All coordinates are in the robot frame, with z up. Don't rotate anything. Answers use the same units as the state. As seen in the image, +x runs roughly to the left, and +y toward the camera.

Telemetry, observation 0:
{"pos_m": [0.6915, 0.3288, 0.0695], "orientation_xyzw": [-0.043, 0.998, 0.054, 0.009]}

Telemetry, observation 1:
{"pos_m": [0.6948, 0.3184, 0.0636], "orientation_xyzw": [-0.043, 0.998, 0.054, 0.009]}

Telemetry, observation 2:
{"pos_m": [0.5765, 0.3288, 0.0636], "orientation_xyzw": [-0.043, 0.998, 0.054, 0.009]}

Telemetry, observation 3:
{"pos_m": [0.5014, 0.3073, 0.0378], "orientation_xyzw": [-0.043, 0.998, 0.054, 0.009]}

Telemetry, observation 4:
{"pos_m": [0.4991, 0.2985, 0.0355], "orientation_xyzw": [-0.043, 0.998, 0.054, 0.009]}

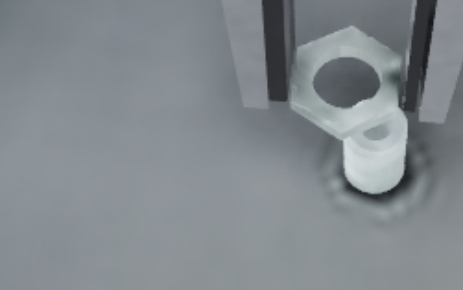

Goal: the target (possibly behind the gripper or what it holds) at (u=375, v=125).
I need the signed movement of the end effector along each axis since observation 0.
[-0.1924, -0.0303, -0.0340]
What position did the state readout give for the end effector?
[0.4991, 0.2985, 0.0355]
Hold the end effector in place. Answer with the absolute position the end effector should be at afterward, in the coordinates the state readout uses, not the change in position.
[0.4991, 0.2985, 0.0355]
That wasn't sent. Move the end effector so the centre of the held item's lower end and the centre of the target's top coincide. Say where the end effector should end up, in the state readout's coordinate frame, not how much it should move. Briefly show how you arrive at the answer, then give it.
Now at [0.4991, 0.2985, 0.0355]
Move by [-0.0053, 0.0016, -0.0094]
x: 0.4991 - 0.0053 = 0.4938
y: 0.2985 + 0.0016 = 0.3001
z: 0.0355 - 0.0094 = 0.0261
Answer: [0.4938, 0.3001, 0.0261]
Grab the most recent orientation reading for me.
[-0.043, 0.998, 0.054, 0.009]
